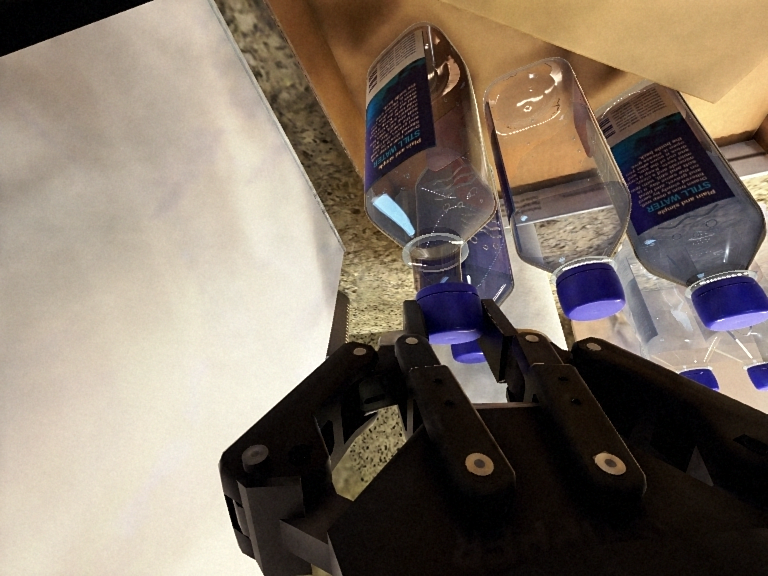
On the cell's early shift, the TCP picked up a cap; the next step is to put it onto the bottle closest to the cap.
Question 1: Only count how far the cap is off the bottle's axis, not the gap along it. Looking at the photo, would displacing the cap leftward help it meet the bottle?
Yes
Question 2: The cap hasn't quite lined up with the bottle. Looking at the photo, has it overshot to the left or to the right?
It has overshot to the right.
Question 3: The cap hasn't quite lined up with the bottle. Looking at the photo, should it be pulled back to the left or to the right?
It should be pulled back to the left.
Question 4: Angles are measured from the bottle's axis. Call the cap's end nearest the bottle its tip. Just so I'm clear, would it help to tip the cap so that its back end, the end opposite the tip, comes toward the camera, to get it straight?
Yes
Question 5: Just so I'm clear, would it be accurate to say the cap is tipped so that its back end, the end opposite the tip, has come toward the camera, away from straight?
No
